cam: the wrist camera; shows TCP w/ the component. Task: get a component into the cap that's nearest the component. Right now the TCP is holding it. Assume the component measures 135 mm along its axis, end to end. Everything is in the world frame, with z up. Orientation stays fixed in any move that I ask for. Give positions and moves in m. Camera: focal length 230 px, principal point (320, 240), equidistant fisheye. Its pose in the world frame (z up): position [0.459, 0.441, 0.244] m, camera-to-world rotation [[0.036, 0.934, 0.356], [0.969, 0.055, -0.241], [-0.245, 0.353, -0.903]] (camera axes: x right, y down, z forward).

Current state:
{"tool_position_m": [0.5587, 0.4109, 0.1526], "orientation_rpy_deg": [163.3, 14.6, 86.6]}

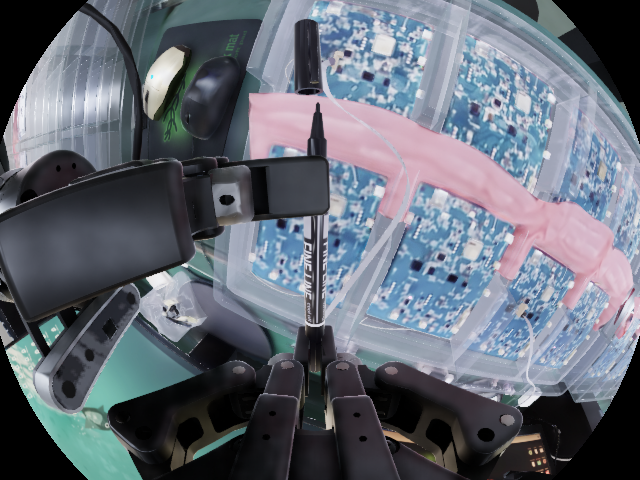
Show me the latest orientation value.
[163.3, 14.6, 86.6]

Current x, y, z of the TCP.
[0.5587, 0.4109, 0.1526]
